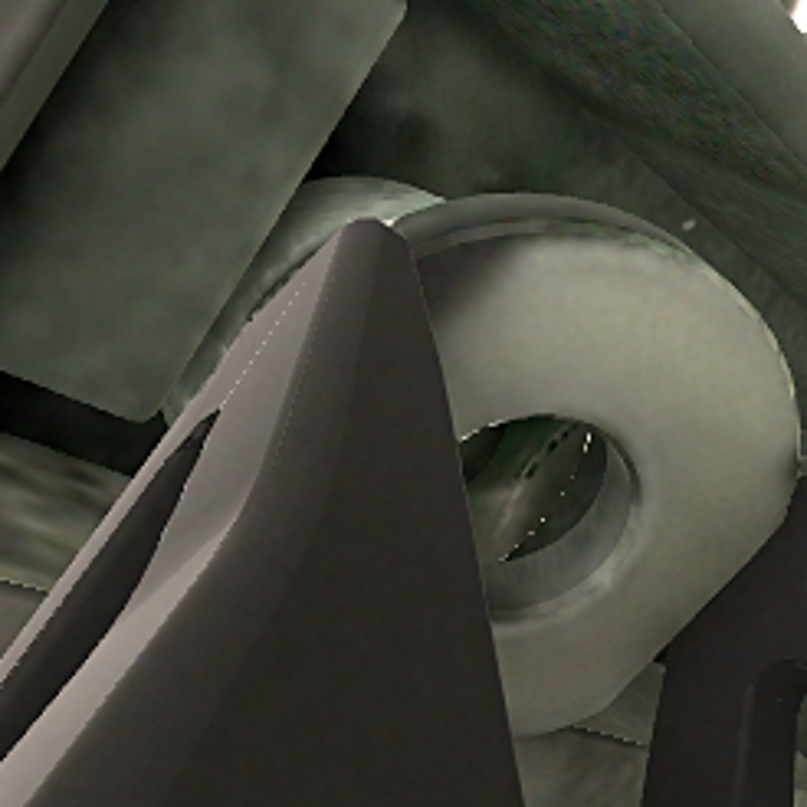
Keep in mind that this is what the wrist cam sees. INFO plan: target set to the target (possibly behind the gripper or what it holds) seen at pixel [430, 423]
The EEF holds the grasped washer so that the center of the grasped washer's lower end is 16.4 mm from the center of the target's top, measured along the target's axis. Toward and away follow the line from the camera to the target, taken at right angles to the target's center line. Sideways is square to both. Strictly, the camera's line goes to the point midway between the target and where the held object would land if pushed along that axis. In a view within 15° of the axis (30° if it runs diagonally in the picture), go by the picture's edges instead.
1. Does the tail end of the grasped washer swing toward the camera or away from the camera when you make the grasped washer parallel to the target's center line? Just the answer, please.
Away

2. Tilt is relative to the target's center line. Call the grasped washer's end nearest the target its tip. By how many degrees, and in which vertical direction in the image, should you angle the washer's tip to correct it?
16° down

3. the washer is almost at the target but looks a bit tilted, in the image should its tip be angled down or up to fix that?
its tip should be angled down.

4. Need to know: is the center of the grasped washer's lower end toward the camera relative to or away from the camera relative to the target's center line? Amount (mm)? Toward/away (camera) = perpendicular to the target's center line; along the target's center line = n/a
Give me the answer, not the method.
Toward, 3.0 mm
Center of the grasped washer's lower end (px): [502, 471]
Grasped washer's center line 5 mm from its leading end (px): [517, 506]
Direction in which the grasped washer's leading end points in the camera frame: [-0.30, -0.45, 0.84]
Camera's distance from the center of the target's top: 9.1 cm
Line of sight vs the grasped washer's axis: 36 deg
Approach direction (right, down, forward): [-0.57, -0.32, 0.76]
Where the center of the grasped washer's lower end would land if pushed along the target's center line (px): [415, 400]
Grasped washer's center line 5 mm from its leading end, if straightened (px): [534, 497]
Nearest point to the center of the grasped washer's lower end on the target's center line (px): [517, 497]
